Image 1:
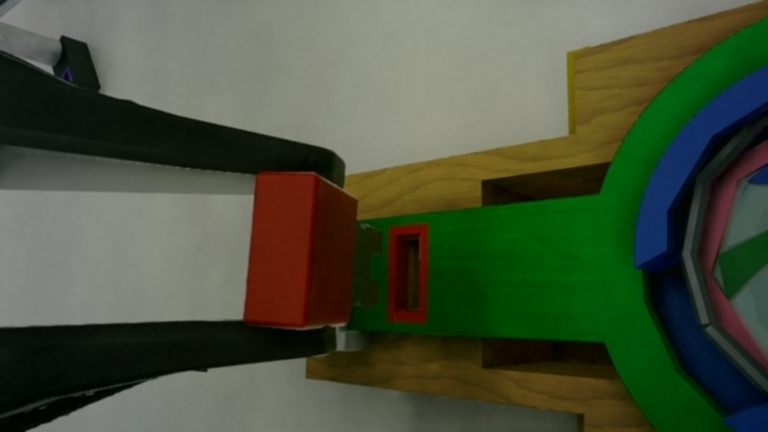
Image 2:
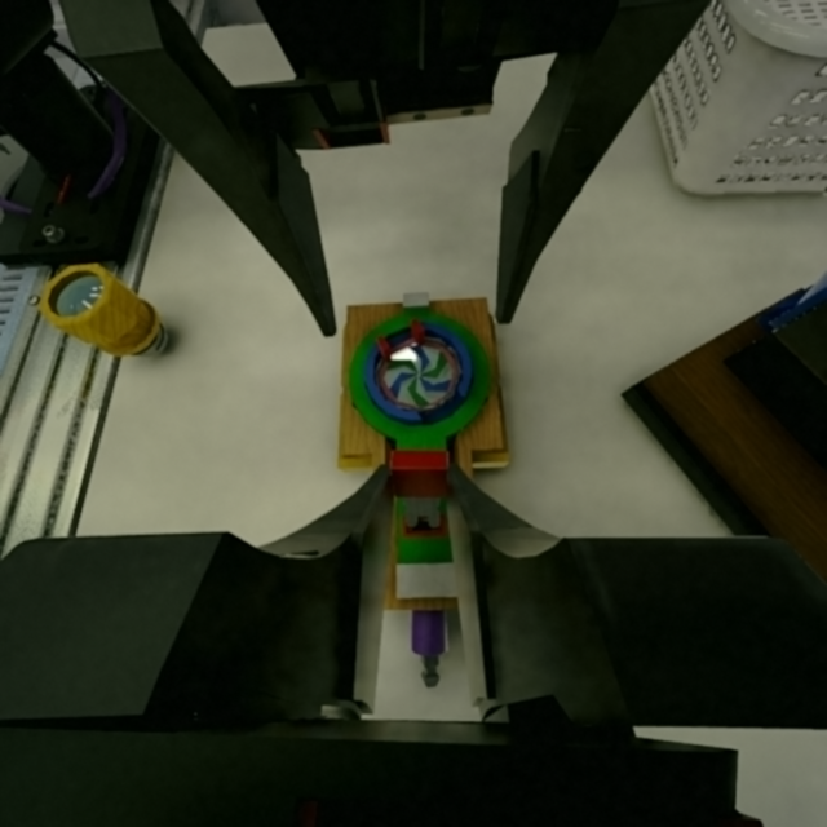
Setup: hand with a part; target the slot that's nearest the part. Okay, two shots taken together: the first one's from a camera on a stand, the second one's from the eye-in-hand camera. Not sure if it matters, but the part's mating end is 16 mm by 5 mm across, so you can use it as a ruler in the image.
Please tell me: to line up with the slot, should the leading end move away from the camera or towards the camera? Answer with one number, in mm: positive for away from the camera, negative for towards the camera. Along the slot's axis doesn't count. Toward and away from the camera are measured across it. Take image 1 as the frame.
0.3
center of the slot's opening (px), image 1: (407, 273)
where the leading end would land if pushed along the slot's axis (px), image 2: (423, 524)
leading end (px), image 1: (374, 269)

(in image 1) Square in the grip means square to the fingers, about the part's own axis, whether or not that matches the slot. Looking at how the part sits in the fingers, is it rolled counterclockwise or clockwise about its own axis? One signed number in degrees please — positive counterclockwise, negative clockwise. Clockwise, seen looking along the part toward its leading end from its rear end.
-2
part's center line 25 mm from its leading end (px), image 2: (421, 496)
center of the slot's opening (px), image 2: (424, 525)
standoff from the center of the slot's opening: 12.1 mm
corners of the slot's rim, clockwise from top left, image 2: (407, 519), (440, 518), (441, 531), (407, 532)
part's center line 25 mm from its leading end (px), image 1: (339, 261)

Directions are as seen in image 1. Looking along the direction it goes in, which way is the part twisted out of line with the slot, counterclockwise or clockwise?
It's twisted 3° clockwise out of line.

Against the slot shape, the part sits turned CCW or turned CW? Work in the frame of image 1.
CW
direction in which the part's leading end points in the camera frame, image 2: [0.05, 0.71, 0.71]
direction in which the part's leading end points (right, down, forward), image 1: [0.24, 0.14, 0.96]
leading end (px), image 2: (423, 524)
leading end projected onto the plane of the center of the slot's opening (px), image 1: (408, 272)
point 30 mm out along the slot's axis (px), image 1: (312, 263)

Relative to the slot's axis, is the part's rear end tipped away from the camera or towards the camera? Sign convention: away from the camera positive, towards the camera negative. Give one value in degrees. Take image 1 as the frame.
-27

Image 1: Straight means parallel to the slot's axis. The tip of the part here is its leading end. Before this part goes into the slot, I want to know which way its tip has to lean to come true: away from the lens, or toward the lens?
Toward the lens
